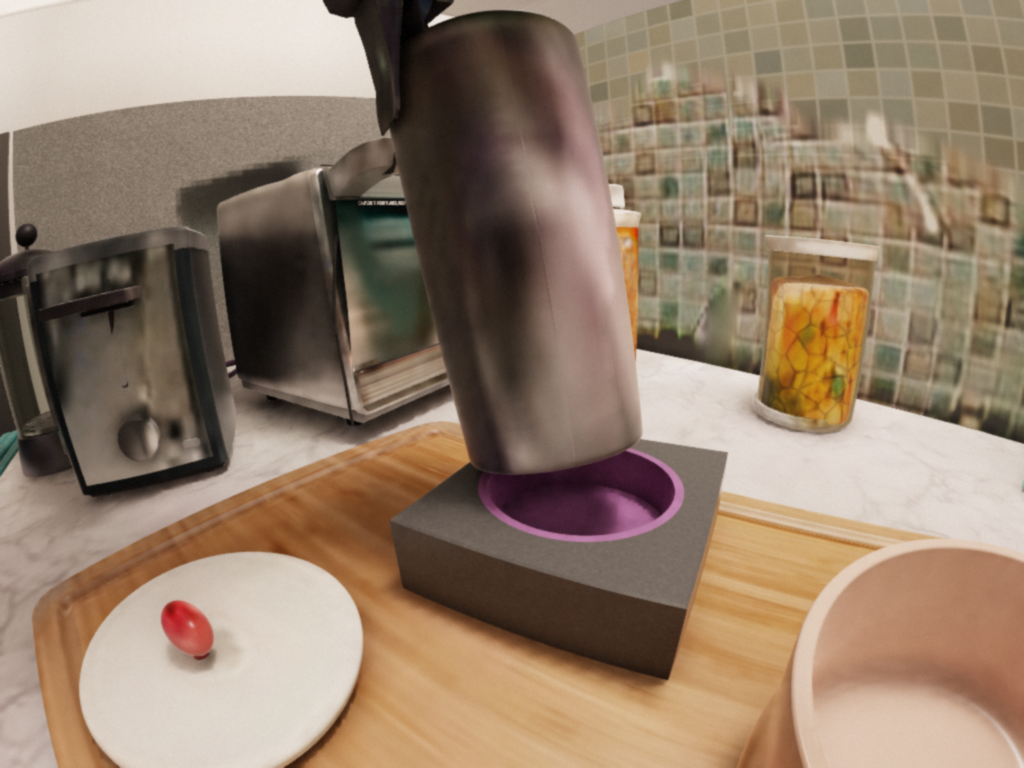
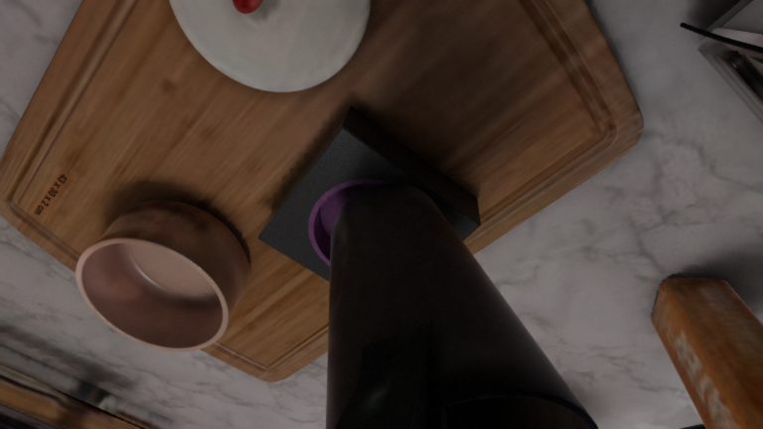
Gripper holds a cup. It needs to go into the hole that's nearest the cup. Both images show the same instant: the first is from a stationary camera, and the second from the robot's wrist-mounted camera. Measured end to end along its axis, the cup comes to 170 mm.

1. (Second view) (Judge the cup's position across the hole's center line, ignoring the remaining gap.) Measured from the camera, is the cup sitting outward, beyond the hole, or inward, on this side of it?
Inward

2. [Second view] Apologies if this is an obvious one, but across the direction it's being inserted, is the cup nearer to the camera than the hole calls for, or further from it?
nearer

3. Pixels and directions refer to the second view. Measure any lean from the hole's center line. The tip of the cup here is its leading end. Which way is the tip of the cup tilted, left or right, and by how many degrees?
Left, 12 degrees

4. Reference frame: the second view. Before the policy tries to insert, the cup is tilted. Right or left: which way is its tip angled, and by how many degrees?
Left, 12 degrees

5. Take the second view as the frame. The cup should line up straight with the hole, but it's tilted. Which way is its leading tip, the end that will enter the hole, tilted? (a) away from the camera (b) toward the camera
a

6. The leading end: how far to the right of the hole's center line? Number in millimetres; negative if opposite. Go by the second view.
12

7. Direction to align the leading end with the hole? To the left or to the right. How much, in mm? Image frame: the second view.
12 mm left
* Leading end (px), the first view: [556, 448]
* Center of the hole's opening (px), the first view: [580, 482]
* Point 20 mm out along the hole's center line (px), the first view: [581, 437]
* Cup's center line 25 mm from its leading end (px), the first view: [545, 389]
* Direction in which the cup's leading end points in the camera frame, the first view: [0.18, 0.98, 0.08]
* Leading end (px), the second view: [386, 233]
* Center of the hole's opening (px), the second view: [368, 232]
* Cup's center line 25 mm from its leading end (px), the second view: [392, 254]
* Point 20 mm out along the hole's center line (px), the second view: [364, 251]
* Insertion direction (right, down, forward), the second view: [0.10, -0.55, 0.83]
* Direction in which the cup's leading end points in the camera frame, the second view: [-0.14, -0.44, 0.88]
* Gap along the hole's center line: 10 mm
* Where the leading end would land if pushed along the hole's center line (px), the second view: [387, 225]
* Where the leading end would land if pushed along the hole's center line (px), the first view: [556, 469]
